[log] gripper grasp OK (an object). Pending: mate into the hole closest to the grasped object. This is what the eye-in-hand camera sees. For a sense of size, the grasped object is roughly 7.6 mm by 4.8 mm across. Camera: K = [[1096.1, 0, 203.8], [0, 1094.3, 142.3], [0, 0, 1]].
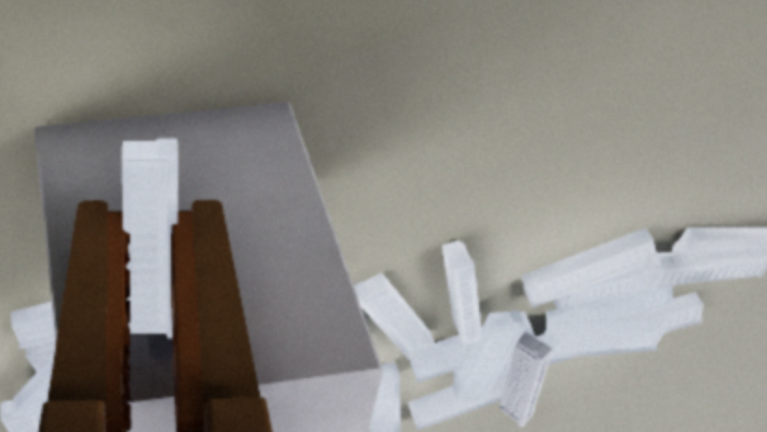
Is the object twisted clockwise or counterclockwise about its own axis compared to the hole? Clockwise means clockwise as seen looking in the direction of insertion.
clockwise
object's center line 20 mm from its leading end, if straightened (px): [150, 242]

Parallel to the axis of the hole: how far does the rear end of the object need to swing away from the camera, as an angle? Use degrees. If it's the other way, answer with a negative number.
-17

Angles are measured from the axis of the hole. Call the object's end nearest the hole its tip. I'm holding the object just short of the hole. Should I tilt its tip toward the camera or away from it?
Away from the camera.
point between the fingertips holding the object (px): [150, 236]
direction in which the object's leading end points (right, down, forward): [-0.02, 0.88, 0.47]
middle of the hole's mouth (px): [180, 338]
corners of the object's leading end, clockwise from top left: [125, 319], [175, 318], [176, 338], [124, 338]

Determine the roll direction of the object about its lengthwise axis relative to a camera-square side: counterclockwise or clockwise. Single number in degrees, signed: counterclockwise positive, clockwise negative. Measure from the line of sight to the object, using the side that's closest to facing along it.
-1
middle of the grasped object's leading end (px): [150, 328]
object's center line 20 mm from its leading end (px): [150, 215]

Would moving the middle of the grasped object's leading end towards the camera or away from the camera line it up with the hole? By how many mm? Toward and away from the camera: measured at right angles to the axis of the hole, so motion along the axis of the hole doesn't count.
0.2 mm towards
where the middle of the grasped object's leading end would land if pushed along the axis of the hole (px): [150, 336]
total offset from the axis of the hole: 4.5 mm
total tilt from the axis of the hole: 17°
